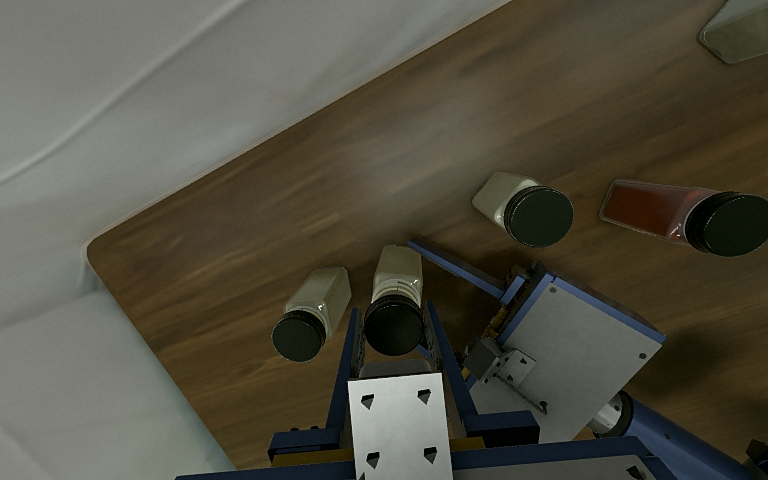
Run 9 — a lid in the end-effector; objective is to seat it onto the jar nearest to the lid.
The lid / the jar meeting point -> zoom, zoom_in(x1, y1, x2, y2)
zoom_in(340, 260, 440, 360)
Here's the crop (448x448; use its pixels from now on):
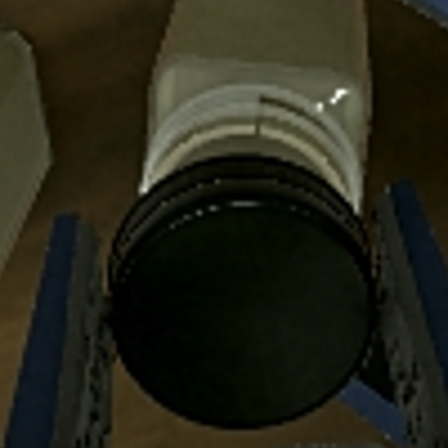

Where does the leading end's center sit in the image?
(240, 272)

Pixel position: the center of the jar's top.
(247, 220)

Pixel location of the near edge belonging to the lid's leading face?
(254, 151)

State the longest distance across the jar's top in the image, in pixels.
211

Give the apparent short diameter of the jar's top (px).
186

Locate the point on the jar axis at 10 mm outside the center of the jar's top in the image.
(243, 251)

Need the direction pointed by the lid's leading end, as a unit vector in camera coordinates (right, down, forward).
[-0.02, -0.27, 0.96]

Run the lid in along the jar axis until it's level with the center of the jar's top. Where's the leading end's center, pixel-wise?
(247, 216)

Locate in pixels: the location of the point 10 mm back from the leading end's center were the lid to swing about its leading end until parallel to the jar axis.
(235, 309)

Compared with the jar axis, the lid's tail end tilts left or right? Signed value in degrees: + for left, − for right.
-7

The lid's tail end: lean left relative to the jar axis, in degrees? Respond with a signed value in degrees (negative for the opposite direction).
-7

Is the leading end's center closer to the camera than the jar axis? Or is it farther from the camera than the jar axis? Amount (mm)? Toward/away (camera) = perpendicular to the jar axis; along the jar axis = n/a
0.7 mm closer

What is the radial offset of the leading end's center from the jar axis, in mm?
0.7
